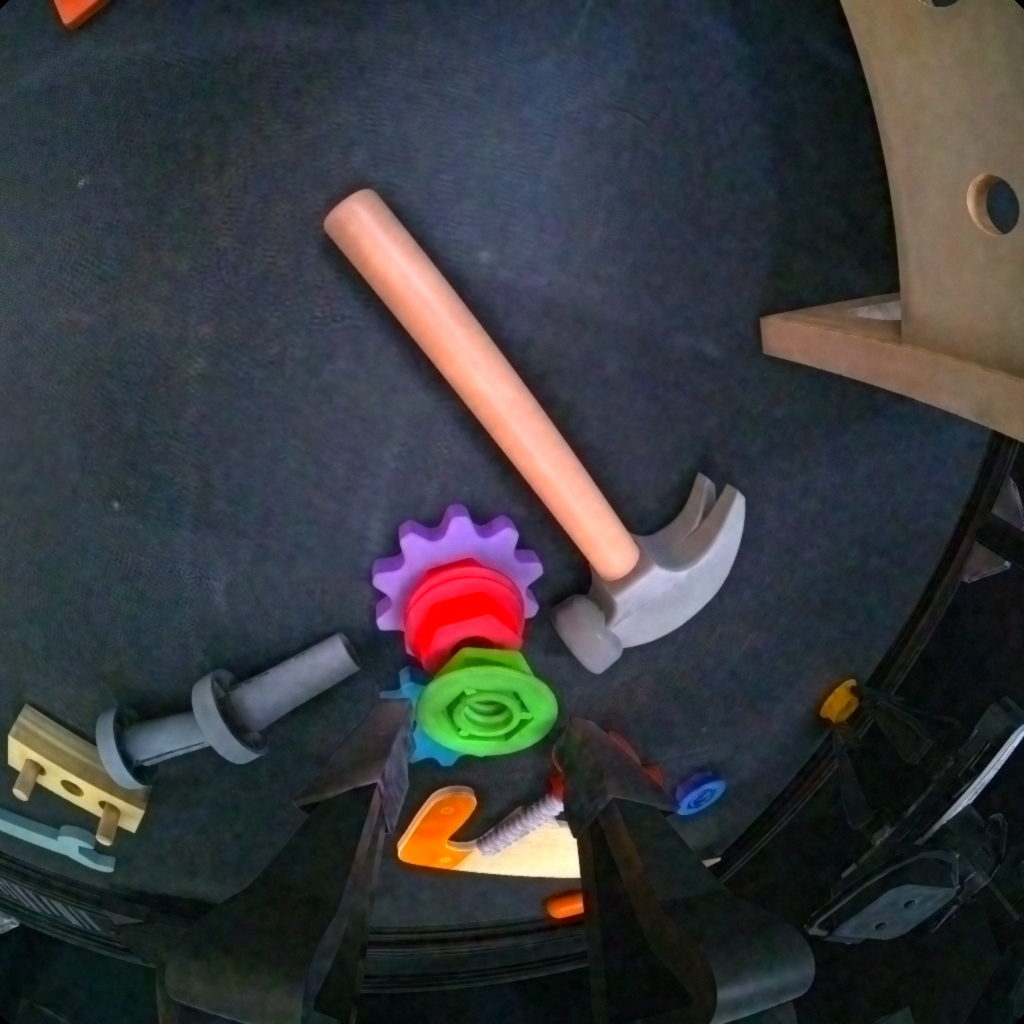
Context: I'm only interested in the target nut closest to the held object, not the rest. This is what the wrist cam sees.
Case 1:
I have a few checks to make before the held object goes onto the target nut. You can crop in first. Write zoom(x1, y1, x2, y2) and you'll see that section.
zoom(360, 570, 570, 780)
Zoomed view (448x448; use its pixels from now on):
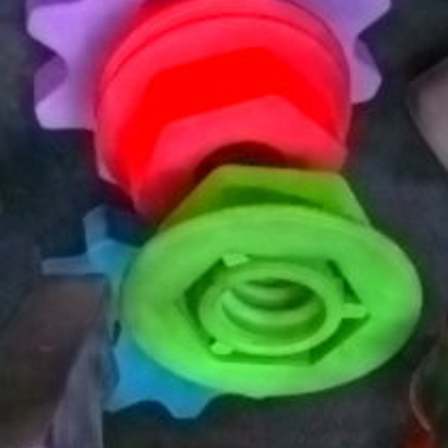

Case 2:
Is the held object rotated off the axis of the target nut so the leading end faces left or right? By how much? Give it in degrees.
right, 11.7°

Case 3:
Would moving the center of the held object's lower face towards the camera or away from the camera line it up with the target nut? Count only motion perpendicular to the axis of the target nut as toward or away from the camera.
towards

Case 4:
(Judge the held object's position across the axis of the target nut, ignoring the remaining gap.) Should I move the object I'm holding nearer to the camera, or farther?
I should move it nearer.

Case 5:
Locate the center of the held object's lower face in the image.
(269, 236)

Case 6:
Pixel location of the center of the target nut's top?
(241, 183)

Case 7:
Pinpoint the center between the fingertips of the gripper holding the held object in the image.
(272, 290)

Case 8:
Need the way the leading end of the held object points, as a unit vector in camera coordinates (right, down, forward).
[-0.04, -0.46, 0.88]

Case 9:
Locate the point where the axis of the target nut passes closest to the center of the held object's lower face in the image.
(249, 213)

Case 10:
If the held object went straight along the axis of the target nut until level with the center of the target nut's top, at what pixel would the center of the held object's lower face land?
(260, 206)

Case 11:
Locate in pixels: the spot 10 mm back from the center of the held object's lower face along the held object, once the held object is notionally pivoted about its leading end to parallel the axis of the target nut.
(287, 295)
